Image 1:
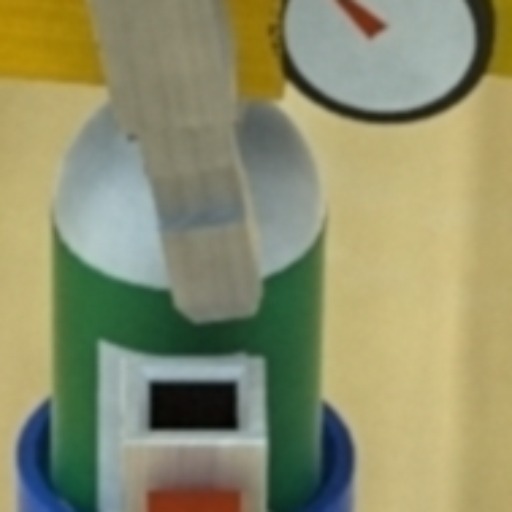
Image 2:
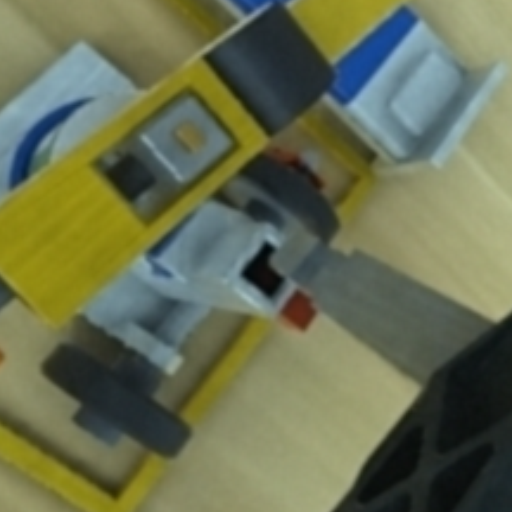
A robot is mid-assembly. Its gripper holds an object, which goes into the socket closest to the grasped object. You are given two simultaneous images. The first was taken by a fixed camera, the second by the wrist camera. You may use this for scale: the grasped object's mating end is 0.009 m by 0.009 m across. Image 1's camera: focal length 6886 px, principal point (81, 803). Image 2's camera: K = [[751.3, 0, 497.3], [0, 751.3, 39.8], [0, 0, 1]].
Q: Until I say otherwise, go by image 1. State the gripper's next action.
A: Swing the object's rear end 9° right and 9° away from the camera, pivoting on its leading end. Move the object 2.9 mm left and 2.1 mm towards the camera. Then guide it straight in.
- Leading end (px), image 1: (223, 299)
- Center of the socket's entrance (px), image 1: (193, 398)
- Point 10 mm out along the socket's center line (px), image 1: (194, 321)
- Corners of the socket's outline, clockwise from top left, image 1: (143, 369), (241, 369), (243, 428), (144, 428)
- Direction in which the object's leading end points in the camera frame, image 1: [0.17, 0.64, 0.75]
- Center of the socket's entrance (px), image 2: (270, 269)
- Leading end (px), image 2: (291, 253)
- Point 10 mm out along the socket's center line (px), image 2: (287, 270)
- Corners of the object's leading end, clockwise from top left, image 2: (291, 228), (314, 249), (290, 277), (267, 257)
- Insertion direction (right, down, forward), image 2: [-0.59, 0.21, 0.78]
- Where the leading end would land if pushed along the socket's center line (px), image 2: (271, 252)
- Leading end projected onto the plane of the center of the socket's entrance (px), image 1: (221, 386)
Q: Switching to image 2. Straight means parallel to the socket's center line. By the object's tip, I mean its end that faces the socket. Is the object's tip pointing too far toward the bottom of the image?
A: No
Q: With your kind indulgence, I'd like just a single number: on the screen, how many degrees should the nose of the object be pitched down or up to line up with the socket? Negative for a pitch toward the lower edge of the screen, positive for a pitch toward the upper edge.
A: -13°
